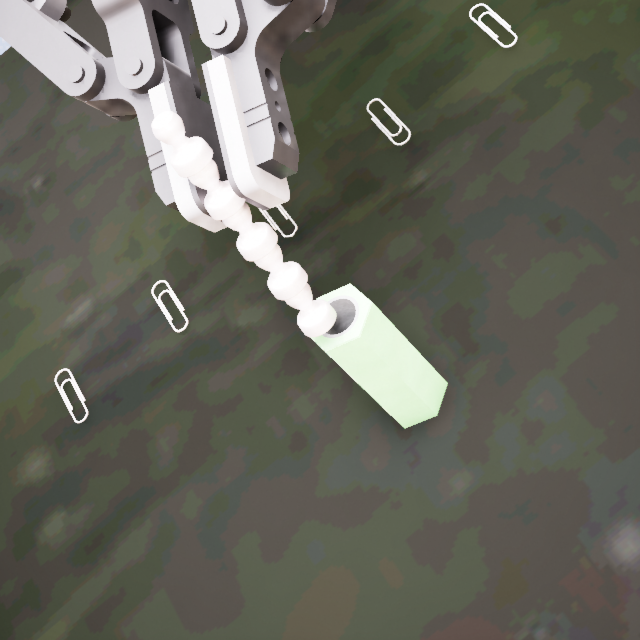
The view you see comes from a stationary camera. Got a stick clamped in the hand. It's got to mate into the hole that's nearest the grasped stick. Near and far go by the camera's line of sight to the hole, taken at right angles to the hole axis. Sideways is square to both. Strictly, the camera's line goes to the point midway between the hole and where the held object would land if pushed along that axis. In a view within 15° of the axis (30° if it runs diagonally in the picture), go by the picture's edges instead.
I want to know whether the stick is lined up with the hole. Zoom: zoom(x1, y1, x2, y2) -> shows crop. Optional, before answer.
zoom(210, 210, 410, 410)
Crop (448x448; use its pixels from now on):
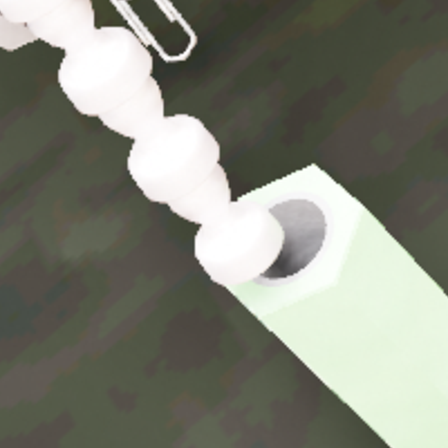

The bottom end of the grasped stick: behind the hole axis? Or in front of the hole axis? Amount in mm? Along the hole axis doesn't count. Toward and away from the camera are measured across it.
in front, 3.5 mm

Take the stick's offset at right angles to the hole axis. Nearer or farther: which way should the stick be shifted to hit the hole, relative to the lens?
Farther

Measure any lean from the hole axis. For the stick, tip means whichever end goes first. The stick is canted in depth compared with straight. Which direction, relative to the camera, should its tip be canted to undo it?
Away from the camera

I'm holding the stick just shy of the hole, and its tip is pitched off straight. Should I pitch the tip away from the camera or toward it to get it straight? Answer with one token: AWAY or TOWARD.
AWAY
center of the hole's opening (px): (285, 238)
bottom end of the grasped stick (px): (247, 254)
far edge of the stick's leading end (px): (229, 236)
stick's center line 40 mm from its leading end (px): (77, 35)
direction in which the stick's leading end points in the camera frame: [0.50, 0.64, 0.58]
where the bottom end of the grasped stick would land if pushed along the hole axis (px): (273, 280)
